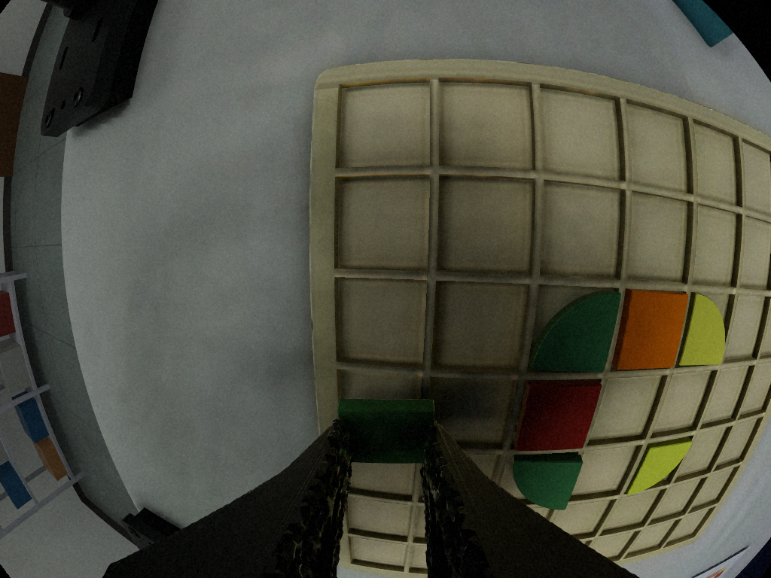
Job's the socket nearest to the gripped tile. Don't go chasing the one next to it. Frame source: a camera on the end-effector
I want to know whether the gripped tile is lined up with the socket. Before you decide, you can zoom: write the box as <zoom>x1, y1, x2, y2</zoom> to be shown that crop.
<zoom>310, 320, 500, 510</zoom>
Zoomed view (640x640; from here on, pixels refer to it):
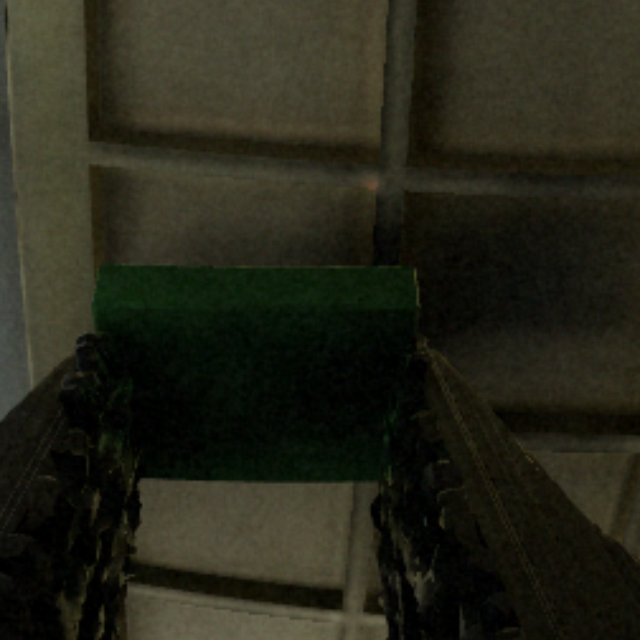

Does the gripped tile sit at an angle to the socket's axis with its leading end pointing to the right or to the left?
left

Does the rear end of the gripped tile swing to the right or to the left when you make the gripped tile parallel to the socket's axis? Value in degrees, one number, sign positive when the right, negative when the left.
-12.0

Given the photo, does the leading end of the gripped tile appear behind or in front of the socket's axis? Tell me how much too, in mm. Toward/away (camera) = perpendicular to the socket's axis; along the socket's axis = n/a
2 mm in front

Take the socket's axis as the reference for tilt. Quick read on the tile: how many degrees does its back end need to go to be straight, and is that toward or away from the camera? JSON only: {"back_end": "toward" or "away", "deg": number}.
{"back_end": "toward", "deg": 13.2}

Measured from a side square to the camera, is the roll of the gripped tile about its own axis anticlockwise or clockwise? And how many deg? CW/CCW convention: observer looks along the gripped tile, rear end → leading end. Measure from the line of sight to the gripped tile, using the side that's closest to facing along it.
3.0° anticlockwise
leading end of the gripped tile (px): x=259, y=363
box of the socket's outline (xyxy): [86, 161, 378, 425]
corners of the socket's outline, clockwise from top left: x=86, y=161, x=378, y=188, x=361, y=425, x=99, y=392
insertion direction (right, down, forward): [0.18, -0.19, 0.97]
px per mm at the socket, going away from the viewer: 8.3
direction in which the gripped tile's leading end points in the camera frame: [0.04, -0.45, 0.89]
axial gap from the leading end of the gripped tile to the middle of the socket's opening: 10 mm
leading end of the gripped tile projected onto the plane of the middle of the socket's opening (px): x=278, y=304
